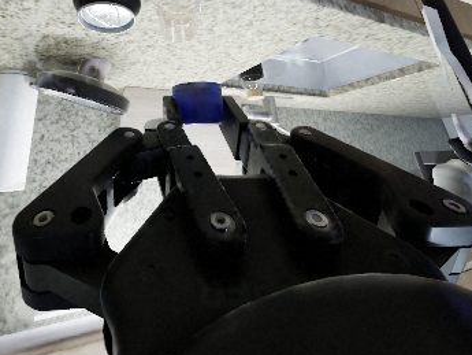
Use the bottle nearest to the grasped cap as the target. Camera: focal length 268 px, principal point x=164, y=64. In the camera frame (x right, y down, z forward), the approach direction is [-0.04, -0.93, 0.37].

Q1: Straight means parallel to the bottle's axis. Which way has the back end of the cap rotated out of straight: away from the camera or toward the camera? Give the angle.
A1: Away from the camera, 5°
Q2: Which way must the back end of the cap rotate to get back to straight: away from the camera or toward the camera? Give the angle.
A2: Toward the camera, 5°
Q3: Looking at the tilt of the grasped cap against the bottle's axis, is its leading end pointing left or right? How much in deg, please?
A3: 1 degree right
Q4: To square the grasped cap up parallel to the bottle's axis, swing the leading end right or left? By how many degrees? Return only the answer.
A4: 1 degree left
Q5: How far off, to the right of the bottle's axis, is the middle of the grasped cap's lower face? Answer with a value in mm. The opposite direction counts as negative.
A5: 7.8
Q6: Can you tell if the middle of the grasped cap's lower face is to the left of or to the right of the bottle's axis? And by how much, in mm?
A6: 7.8 mm right
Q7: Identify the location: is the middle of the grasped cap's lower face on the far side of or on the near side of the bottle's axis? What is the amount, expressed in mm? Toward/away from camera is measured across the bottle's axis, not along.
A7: 2.6 mm to the far side
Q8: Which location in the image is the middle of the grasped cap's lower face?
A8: x=196, y=86
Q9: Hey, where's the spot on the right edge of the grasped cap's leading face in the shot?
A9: x=221, y=85
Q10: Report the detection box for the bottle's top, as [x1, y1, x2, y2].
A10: [160, 24, 198, 43]
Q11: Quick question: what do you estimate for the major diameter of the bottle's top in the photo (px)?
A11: 38
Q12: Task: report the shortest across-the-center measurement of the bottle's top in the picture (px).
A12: 18
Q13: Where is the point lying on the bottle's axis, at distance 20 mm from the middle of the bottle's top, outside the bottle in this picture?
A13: x=181, y=62
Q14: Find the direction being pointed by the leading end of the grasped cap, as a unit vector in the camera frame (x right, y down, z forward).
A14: [-0.03, -0.96, 0.29]
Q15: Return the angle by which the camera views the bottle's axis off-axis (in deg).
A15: 62
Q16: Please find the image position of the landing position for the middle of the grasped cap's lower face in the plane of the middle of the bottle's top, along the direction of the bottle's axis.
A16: x=191, y=35
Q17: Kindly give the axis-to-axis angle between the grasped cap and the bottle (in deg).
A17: 5
